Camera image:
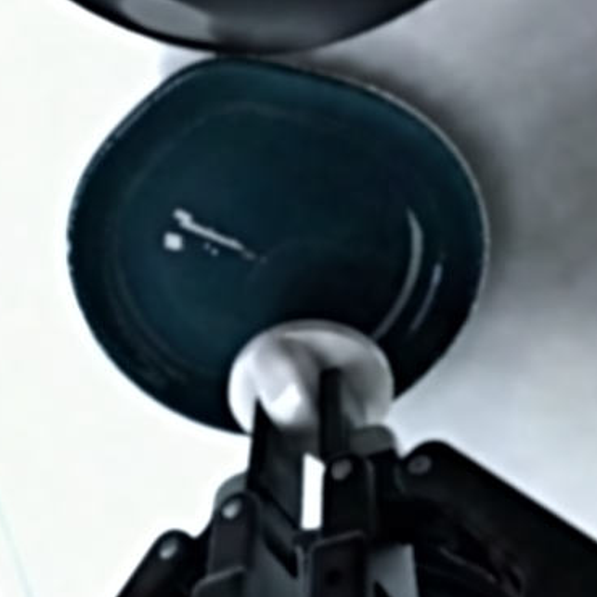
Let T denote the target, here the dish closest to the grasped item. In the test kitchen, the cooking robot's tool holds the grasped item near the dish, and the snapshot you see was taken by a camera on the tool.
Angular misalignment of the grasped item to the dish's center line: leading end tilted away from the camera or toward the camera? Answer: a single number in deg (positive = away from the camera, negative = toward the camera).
-4

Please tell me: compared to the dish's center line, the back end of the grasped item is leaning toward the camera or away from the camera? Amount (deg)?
Away, 4°

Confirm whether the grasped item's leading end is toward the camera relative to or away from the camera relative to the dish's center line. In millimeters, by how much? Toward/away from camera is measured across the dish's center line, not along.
Away, 32.1 mm

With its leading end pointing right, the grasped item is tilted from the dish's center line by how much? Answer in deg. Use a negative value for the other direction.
0

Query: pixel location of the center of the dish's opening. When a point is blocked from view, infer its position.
[271, 280]

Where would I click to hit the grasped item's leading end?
[310, 386]

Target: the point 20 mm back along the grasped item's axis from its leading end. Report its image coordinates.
[311, 430]

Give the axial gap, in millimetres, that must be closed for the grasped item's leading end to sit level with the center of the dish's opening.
10.5 mm

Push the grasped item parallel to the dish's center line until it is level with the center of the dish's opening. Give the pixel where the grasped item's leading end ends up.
[309, 367]

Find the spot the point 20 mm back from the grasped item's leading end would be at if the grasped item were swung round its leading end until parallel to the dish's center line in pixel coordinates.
[311, 426]

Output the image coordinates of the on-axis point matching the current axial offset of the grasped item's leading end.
[270, 295]
